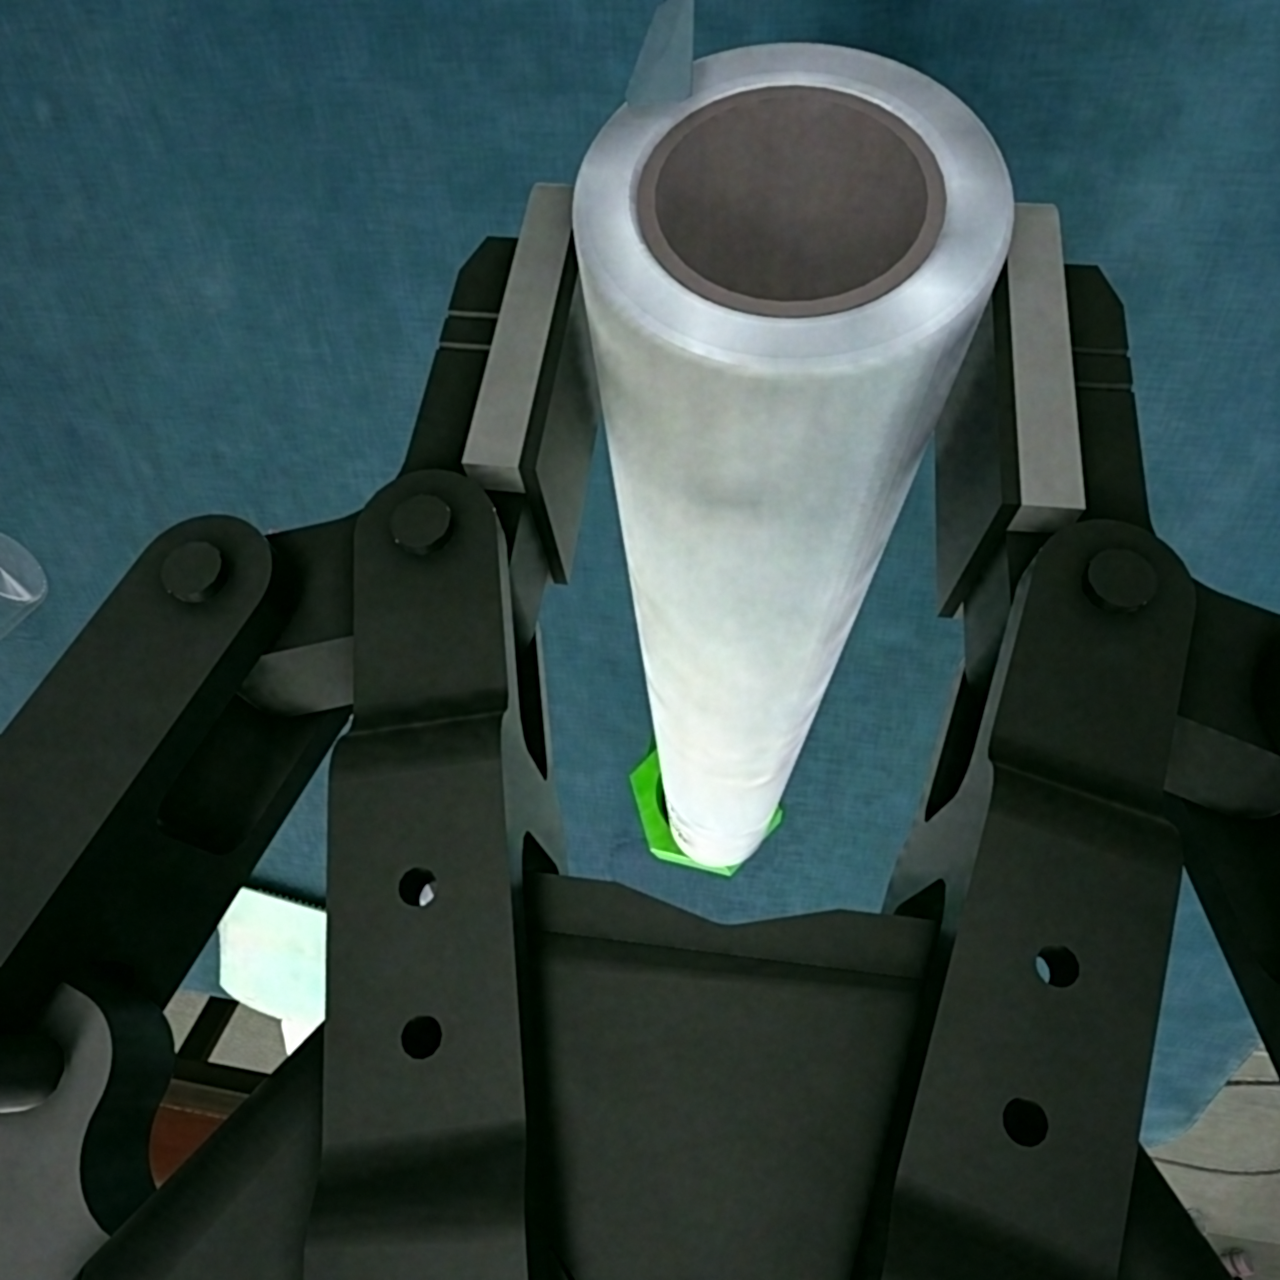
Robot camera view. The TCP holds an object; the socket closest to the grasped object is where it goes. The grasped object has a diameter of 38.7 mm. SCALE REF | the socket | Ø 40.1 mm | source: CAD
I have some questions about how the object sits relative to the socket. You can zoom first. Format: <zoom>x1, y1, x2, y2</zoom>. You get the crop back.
<zoom>530, 710, 840, 1020</zoom>
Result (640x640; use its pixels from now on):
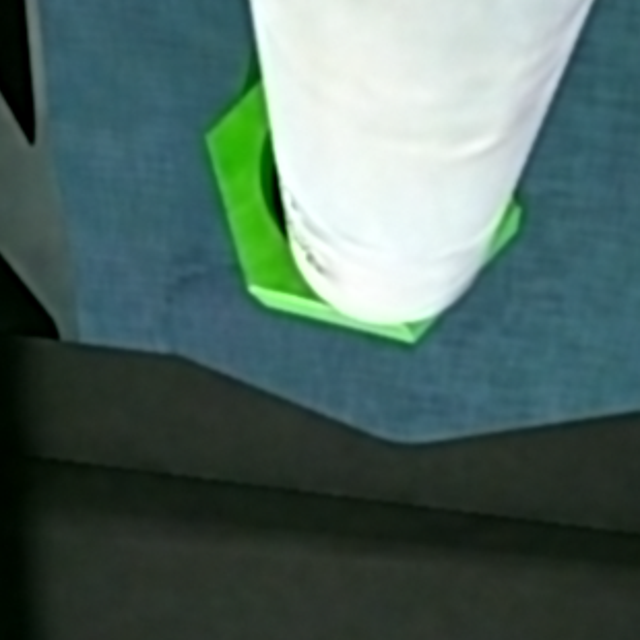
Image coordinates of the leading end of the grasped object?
(388, 222)
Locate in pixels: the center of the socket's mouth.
(360, 170)
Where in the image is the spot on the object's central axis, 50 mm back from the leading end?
(394, 168)
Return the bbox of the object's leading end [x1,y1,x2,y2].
[289, 124, 489, 324]
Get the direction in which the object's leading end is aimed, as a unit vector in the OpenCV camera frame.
[0.06, 0.36, 0.93]
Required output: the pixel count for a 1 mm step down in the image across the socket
5.1
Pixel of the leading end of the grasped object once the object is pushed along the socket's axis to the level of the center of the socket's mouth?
(389, 224)
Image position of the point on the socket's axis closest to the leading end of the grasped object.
(359, 166)
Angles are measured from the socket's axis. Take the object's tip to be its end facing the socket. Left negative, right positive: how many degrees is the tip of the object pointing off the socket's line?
-4°
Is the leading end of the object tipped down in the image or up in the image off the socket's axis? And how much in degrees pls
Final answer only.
down, 3°
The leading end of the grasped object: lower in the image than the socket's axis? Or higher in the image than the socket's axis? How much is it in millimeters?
lower, 11 mm
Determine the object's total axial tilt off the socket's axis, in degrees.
5°
